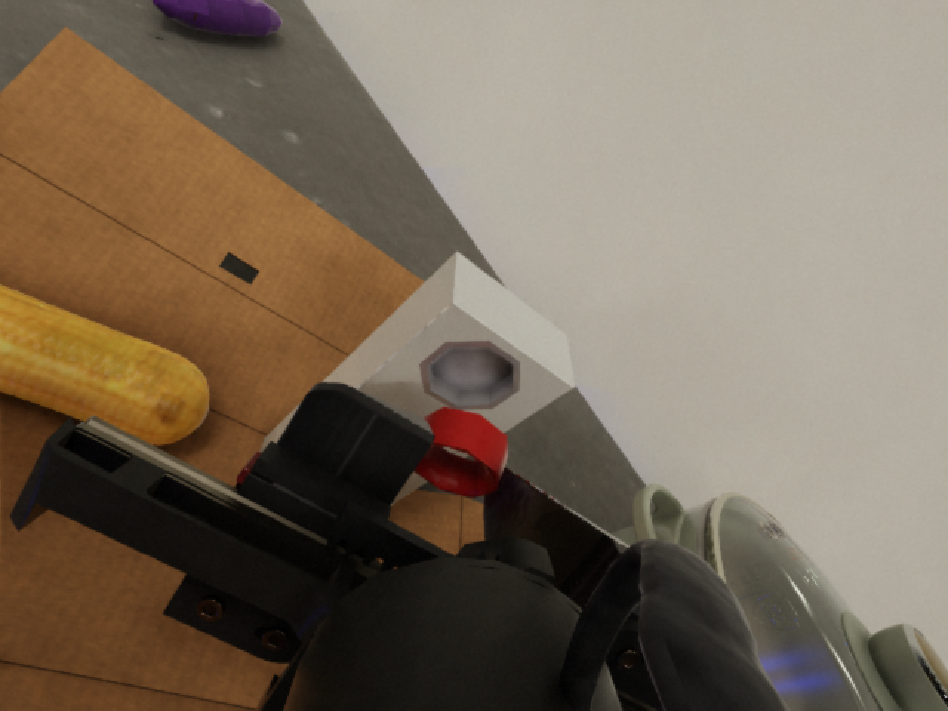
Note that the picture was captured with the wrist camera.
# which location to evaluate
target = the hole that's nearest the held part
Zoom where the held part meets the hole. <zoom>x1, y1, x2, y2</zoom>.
<zoom>360, 290, 570, 500</zoom>
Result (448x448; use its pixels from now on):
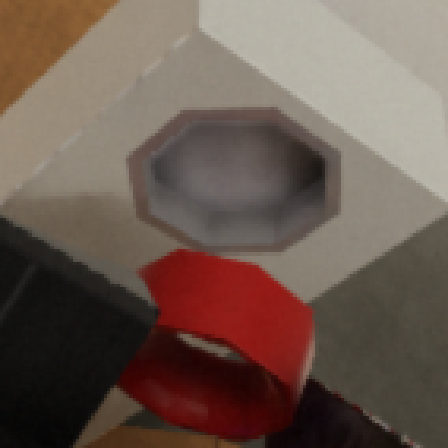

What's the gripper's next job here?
Tilt the held part's tail end 16° right and 4° closer to the camera, pivoting on its leading end. Move the held part 0.11 cm right and 0.24 cm closer to the camera. Then push it straight in.

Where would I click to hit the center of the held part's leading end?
(224, 312)

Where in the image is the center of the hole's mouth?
(235, 186)

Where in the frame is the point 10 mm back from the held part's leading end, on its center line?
(206, 360)

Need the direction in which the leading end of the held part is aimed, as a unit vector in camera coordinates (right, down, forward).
[0.29, -0.70, 0.65]

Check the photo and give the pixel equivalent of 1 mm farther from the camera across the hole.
3.7

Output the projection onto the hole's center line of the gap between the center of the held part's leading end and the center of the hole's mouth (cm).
2.78

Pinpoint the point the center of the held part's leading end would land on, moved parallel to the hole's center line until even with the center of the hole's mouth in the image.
(229, 194)

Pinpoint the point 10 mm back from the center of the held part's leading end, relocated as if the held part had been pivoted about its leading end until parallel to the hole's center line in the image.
(222, 360)

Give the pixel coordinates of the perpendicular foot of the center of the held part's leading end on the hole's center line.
(231, 303)
